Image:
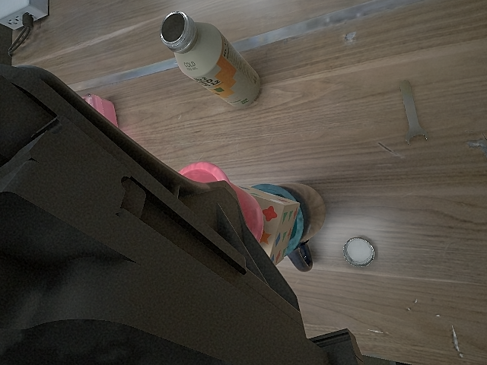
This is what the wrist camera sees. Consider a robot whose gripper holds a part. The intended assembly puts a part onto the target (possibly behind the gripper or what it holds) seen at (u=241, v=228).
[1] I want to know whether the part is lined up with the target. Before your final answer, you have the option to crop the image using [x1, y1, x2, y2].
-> [150, 140, 340, 330]
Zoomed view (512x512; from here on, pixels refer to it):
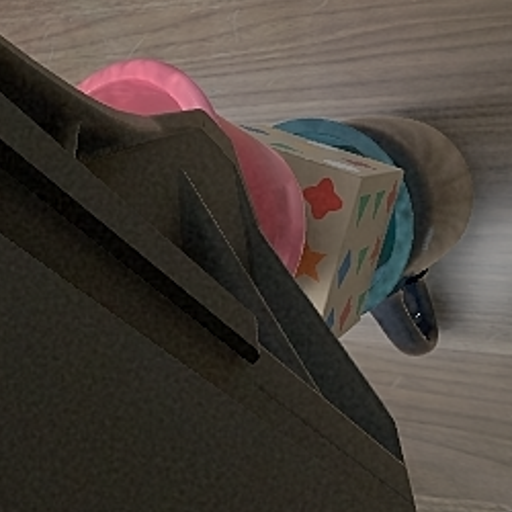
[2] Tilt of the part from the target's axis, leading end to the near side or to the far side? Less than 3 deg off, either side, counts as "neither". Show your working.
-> Leading end at (228, 232)
10 mm back along its center line: (204, 227)
If it were straight, that would be at (211, 237)
The difference has a component of 5.8 px to the far side
At about 3.35 px/mm, that's 5.8 / 3.35 = 1.7 mm
Its tail end leans asin(1.7 / 10) = 10° that way, so its leading end points to the near side
Answer: near side
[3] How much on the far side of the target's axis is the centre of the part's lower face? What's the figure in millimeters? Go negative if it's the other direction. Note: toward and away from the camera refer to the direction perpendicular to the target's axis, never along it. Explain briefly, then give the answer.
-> Leading end at (228, 232), target at (247, 238)
Gap along the axis ≈ 15.0 mm
Pushed straight on, it lands at (249, 227)
Its miss has a component of 5.8 px to the near side
Scale that way ≈ 3.07 px/mm
Offset = 5.8 / 3.07 = 1.9 mm
Answer: -1.9
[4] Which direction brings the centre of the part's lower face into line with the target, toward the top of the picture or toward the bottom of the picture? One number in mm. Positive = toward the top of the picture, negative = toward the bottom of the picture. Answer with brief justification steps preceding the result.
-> Leading end at (228, 232), target at (247, 238)
Gap along the axis ≈ 15.0 mm
Pushed straight on, it lands at (249, 227)
Its miss has a component of 10.5 px toward the top of the picture
Scale that way ≈ 3.42 px/mm
Offset = 10.5 / 3.42 = 3.1 mm
Answer: -3.1
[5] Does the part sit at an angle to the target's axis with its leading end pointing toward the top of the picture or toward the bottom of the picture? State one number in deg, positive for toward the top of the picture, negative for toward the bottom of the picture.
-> -18
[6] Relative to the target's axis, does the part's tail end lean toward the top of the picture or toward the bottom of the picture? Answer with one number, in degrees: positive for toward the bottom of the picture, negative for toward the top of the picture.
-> -18
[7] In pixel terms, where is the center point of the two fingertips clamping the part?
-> (194, 133)
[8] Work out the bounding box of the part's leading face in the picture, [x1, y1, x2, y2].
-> [159, 140, 307, 331]
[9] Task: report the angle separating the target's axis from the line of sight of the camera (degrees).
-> 25
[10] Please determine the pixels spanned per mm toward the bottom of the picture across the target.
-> 3.4
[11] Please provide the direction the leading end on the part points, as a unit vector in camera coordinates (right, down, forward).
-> [0.61, 0.27, 0.74]
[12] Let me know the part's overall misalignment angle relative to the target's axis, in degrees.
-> 21
